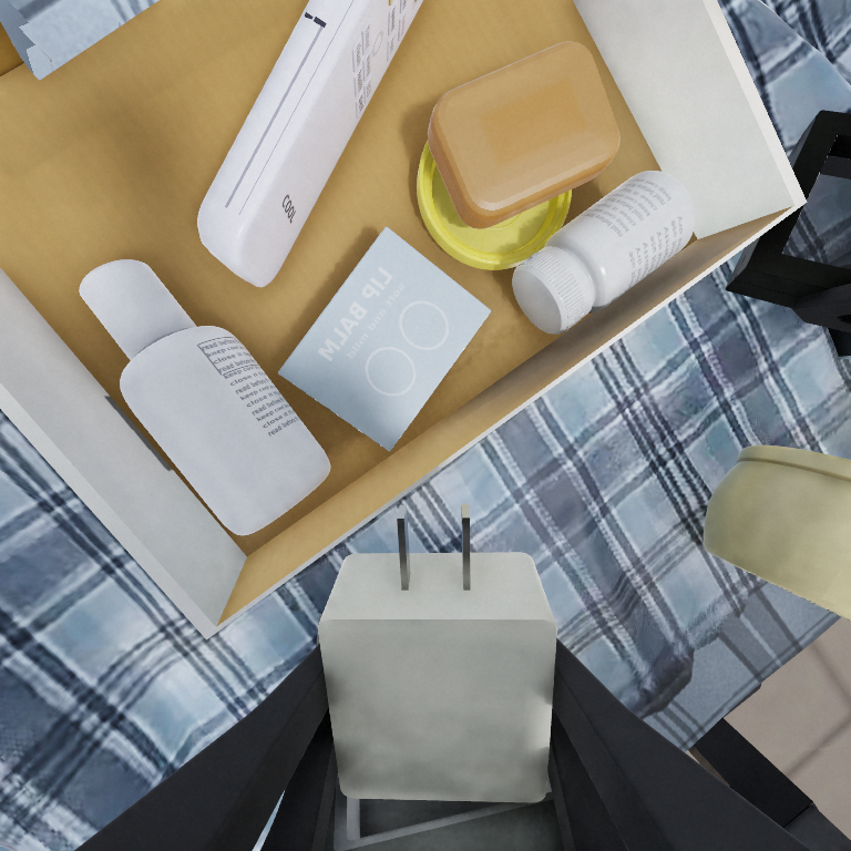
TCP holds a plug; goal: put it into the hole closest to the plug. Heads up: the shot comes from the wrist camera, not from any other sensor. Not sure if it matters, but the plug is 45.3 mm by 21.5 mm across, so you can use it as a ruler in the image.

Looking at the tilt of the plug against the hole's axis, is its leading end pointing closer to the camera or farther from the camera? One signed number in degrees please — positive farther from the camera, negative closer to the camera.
-8.3
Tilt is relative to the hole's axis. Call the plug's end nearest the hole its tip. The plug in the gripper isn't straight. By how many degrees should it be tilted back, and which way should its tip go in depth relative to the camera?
8.3°, tip away from the camera
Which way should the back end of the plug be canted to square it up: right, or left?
It should be canted left.
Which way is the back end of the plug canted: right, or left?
It's canted right.
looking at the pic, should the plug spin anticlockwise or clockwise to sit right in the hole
anticlockwise
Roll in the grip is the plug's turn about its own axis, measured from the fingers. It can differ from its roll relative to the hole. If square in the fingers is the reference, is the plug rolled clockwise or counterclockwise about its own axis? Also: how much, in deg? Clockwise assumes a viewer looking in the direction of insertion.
0.9° clockwise
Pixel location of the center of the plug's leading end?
[442, 750]
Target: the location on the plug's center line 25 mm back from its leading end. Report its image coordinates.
[439, 670]
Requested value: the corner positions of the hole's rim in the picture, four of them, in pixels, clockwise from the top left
[348, 723], [517, 688], [555, 790], [346, 841]
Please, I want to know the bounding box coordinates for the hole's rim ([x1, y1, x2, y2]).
[346, 688, 555, 841]
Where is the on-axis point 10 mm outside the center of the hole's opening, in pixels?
[441, 730]
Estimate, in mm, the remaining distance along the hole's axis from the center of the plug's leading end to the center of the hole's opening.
2.2 mm
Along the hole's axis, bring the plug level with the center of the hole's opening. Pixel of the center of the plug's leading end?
[442, 755]
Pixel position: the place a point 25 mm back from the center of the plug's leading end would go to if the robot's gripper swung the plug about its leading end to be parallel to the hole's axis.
[437, 686]
